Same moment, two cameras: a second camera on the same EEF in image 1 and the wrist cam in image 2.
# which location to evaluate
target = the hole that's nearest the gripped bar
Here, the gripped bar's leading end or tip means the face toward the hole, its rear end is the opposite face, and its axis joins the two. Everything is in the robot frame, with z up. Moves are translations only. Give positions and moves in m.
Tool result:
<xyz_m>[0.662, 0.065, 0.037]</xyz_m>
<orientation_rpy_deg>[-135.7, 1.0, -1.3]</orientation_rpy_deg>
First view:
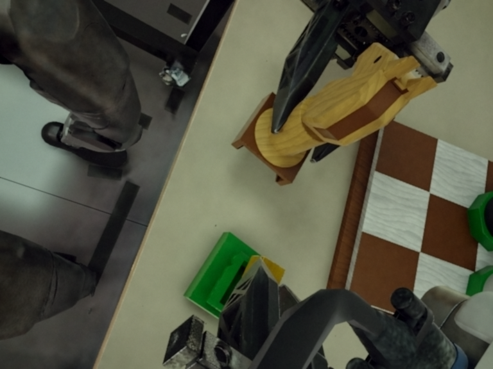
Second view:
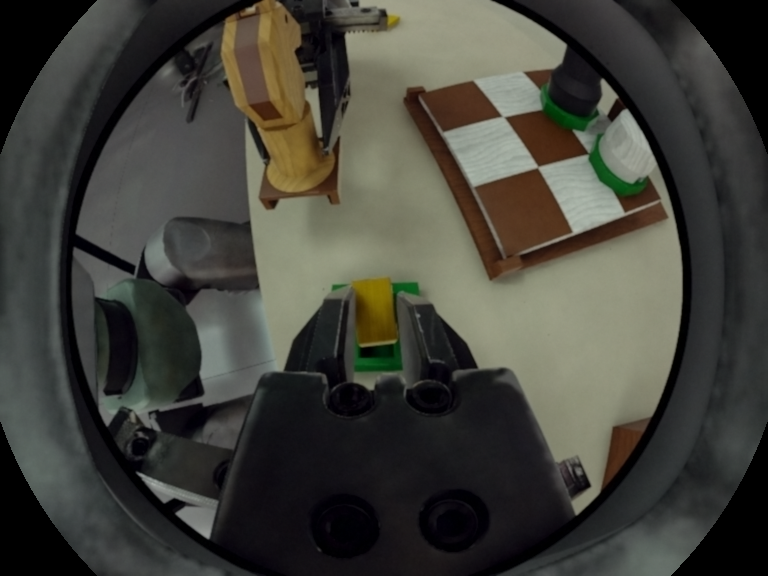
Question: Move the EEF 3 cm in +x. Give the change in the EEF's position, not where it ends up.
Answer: [0.030, 0.000, 0.000]
